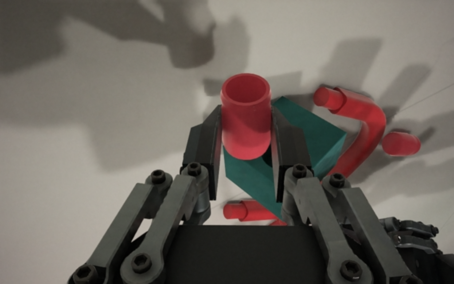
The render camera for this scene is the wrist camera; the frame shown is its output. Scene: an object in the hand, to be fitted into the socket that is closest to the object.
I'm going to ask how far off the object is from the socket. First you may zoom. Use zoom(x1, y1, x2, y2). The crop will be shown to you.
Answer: zoom(160, 60, 350, 250)
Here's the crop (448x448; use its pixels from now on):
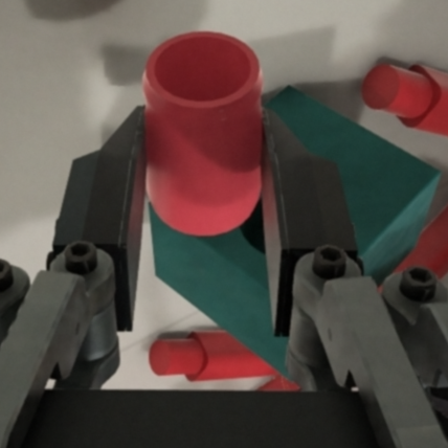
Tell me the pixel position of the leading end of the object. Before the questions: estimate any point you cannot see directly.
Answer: (203,196)
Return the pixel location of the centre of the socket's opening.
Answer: (287,219)
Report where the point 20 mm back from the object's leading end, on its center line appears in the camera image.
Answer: (203,141)
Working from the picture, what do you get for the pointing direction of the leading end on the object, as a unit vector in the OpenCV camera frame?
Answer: [0.05, 0.64, 0.77]
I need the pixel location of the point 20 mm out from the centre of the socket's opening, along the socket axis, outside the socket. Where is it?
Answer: (293,174)
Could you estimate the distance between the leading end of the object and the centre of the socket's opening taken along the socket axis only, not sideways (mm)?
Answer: 33.2
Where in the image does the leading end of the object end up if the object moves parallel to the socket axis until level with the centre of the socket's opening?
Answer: (204,271)
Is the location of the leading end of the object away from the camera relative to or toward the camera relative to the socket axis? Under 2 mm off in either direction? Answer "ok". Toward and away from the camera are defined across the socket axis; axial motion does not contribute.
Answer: toward
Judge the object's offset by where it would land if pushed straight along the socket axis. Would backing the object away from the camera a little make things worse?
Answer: No
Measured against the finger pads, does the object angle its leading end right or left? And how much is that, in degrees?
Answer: 1° right
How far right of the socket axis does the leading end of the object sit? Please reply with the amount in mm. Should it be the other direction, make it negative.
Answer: -22.5
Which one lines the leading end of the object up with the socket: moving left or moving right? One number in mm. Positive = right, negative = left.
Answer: 22.5
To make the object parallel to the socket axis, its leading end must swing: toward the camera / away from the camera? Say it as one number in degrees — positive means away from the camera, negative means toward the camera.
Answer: 1
